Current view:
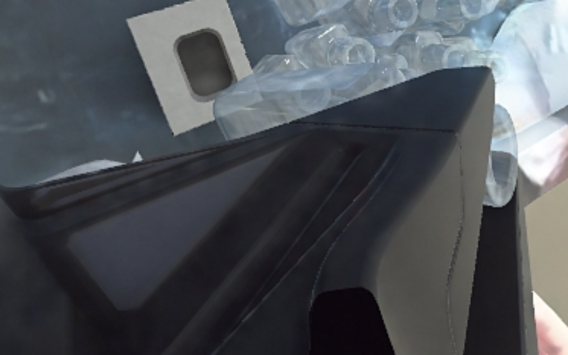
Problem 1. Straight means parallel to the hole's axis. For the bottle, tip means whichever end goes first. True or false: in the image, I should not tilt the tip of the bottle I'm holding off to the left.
True
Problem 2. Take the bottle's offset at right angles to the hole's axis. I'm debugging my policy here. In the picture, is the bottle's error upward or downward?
Downward
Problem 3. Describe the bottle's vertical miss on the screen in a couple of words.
Too far down
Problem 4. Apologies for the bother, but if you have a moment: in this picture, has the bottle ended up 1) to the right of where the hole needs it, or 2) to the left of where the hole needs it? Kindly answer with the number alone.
1
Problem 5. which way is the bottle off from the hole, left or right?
right
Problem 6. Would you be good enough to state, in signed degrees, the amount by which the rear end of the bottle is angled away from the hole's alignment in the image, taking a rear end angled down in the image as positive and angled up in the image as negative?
-5°
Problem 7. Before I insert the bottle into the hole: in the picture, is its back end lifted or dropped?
Lifted
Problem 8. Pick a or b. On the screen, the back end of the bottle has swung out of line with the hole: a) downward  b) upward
b
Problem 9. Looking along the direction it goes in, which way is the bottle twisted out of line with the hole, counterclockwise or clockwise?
It's twisted 7° counterclockwise out of line.
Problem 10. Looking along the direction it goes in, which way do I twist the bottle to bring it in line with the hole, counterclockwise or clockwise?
Twist it 7° clockwise.
